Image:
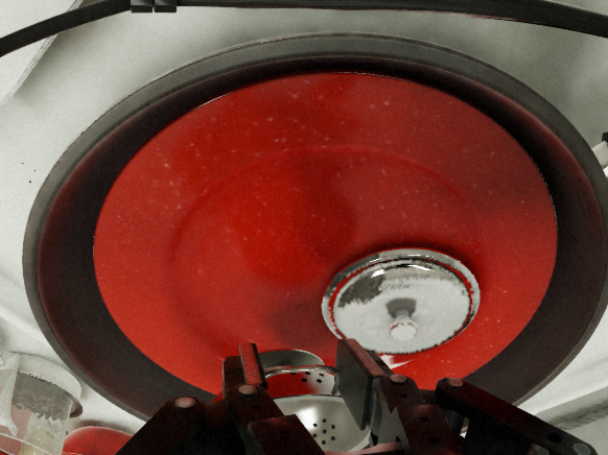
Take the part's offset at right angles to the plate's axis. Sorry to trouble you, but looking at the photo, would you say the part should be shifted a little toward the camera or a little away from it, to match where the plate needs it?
toward

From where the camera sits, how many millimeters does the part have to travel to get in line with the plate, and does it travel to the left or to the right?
29.7 mm, to the right

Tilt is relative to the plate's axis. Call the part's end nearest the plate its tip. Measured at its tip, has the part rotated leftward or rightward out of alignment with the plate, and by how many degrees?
Leftward, 9°

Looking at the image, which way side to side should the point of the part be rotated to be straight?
Right

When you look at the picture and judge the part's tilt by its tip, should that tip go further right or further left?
The tip should go further right.

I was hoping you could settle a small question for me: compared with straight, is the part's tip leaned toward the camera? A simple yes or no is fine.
No

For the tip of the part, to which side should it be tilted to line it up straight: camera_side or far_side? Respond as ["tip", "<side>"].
["tip", "camera_side"]
